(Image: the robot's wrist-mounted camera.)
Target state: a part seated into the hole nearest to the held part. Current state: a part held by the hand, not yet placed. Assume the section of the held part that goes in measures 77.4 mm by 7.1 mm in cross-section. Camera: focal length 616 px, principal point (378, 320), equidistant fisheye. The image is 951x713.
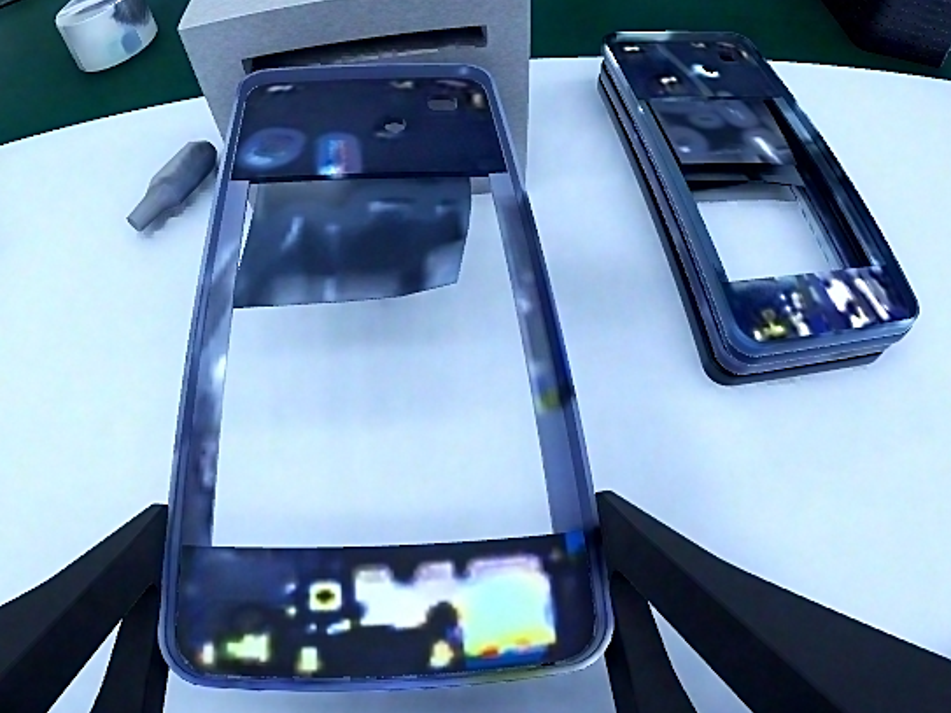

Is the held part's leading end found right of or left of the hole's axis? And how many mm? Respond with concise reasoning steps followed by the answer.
Leading end at (365, 72), hole at (363, 49)
Gap along the axis ≈ 7.5 mm
Pushed straight in, it lands at (364, 59)
Its miss has a component of 1.1 px right
Scale that way ≈ 3.16 px/mm
Offset = 1.1 / 3.16 = 0.3 mm
So: 0.3 mm right
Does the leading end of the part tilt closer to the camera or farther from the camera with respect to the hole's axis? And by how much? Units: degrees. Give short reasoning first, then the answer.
Leading end at (365, 72)
50 mm back along its center line: (369, 180)
If it were straight, that would be at (367, 180)
The difference has a component of 0.2 px closer to the camera
At about 2.87 px/mm, that's 0.2 / 2.87 = 0.1 mm
Its back end leans asin(0.1 / 50) = 0° that way
So: 0°
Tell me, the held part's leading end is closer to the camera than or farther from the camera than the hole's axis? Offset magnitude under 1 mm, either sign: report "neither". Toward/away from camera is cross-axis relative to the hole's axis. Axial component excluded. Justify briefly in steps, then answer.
Leading end at (365, 72), hole at (363, 49)
Gap along the axis ≈ 7.5 mm
Pushed straight in, it lands at (364, 59)
Its miss has a component of 10.2 px farther from the camera
Scale that way ≈ 2.61 px/mm
Offset = 10.2 / 2.61 = 3.9 mm
So: Farther
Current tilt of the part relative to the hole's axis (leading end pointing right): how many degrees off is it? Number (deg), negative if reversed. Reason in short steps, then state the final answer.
Leading end at (365, 72)
50 mm back along its center line: (369, 180)
If it were straight, that would be at (367, 180)
The difference has a component of 1.8 px right
At about 3.97 px/mm, that's 1.8 / 3.97 = 0.5 mm
Its back end leans asin(0.5 / 50) = 1° that way, so its leading end points left
So: -1
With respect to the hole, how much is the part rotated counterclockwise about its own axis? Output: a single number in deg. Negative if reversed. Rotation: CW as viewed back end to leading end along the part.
-8
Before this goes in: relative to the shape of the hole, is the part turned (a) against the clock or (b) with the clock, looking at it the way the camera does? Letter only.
b
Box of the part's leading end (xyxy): [254, 62, 475, 87]
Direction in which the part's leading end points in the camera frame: [-0.04, -0.83, 0.56]
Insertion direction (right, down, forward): [-0.03, -0.83, 0.55]
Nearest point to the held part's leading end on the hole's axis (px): (363, 62)
